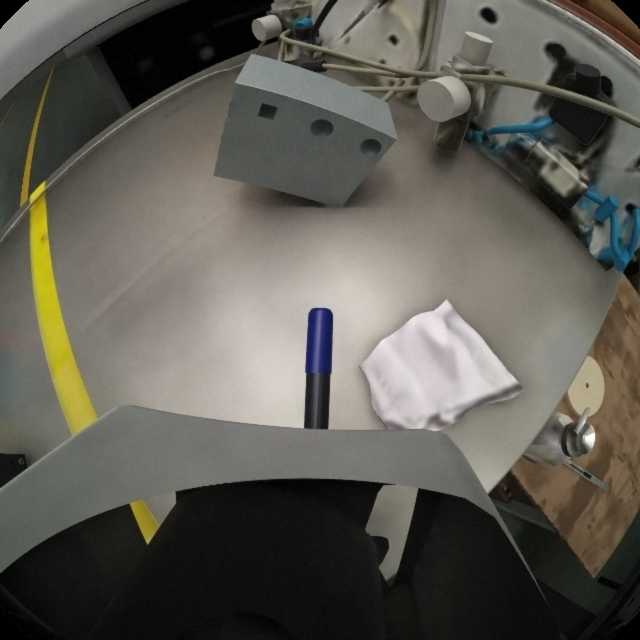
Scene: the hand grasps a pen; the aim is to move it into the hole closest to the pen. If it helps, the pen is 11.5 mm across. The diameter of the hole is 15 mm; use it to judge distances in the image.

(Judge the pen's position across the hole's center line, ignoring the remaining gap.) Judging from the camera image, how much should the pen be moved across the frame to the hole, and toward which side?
2.2 mm toward the left
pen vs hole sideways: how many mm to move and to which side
2.2 mm, left
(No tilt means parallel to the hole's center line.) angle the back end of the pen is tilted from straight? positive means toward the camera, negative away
-7°
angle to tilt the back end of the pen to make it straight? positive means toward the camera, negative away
+7°
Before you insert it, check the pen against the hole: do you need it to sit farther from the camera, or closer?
Closer
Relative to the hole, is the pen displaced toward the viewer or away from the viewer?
Away from the viewer
